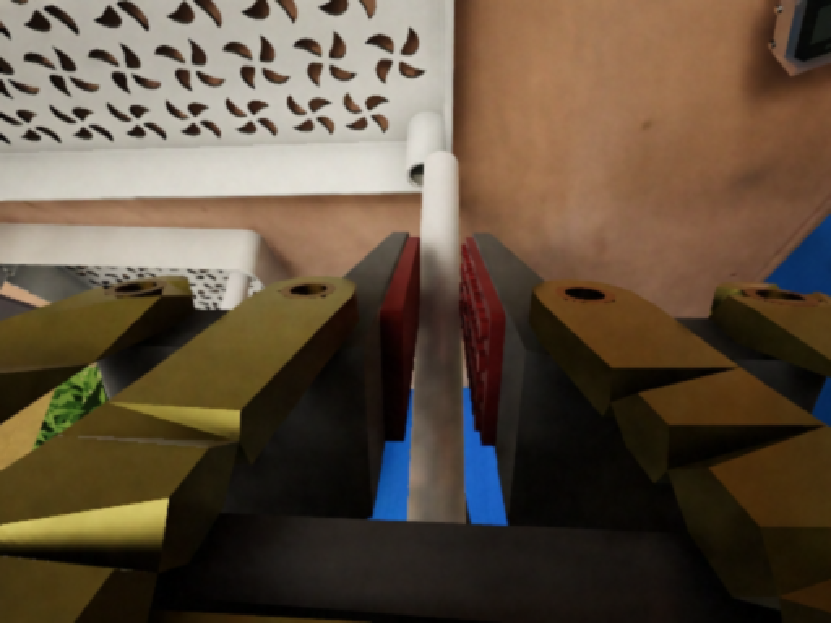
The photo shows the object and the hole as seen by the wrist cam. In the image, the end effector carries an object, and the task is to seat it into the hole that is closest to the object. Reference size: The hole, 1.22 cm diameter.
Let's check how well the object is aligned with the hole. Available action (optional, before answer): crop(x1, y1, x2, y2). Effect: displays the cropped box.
crop(300, 110, 520, 330)
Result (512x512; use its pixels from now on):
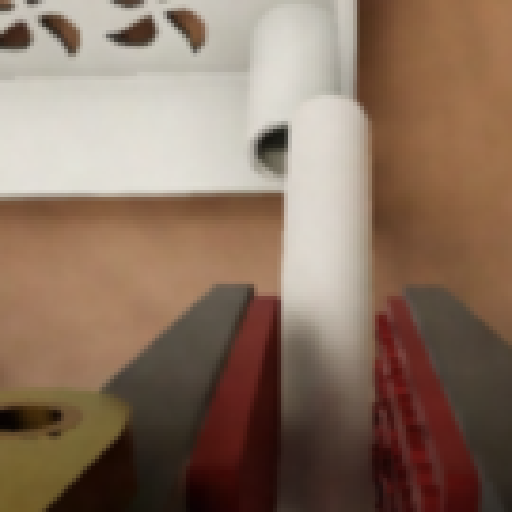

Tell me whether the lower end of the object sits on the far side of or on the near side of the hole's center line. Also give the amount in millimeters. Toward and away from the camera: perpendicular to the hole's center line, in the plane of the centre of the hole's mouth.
near side, 10.0 mm

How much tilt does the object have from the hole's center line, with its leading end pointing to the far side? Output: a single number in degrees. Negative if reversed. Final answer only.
9

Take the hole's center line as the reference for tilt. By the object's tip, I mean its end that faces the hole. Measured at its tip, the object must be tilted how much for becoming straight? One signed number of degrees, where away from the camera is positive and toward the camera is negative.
-9°

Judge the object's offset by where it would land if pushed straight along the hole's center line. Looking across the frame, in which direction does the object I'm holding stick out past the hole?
To the right.
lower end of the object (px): [329, 128]
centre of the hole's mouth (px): [294, 154]
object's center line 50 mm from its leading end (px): [325, 396]
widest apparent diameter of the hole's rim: 76 px
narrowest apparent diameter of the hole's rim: 52 px
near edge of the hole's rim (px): [294, 126]
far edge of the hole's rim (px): [294, 179]
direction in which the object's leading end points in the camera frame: [0.04, -0.85, 0.52]
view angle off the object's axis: 39 degrees
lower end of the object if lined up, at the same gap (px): [294, 172]
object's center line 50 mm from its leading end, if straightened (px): [325, 427]
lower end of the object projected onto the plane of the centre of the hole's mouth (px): [329, 109]
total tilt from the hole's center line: 9 degrees
